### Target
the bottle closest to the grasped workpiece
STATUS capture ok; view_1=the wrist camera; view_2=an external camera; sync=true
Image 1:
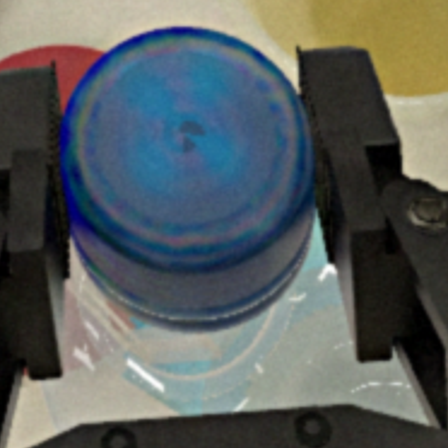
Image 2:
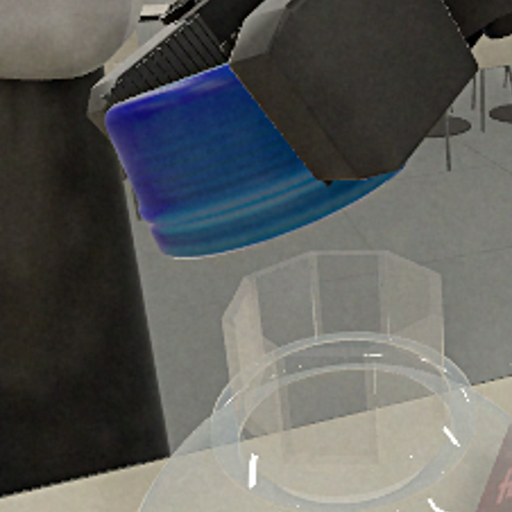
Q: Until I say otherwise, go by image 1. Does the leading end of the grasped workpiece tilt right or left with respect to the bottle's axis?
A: left

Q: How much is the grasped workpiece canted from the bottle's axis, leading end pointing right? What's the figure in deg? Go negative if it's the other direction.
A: -14

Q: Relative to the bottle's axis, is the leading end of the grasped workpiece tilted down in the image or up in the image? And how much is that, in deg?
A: 10° down

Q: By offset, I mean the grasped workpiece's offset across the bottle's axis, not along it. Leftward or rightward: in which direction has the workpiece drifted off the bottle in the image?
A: Rightward

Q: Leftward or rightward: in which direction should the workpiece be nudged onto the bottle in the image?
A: Leftward
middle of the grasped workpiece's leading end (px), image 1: (189, 204)
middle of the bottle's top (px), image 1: (152, 237)
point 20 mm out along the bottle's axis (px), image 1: (105, 190)
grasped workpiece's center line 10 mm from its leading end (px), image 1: (186, 164)
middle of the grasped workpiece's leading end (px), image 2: (287, 197)
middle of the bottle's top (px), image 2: (336, 295)
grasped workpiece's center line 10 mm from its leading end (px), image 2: (255, 119)
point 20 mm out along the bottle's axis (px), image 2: (324, 129)
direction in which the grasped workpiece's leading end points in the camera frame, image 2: [0.33, 0.91, 0.23]
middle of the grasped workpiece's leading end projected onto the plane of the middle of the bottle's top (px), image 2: (294, 274)
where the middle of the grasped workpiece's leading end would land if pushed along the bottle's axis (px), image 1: (209, 227)

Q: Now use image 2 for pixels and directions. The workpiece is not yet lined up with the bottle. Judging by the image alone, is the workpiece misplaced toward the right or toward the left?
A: Toward the left

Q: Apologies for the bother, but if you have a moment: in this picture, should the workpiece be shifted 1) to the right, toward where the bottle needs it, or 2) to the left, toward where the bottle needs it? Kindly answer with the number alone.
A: 1
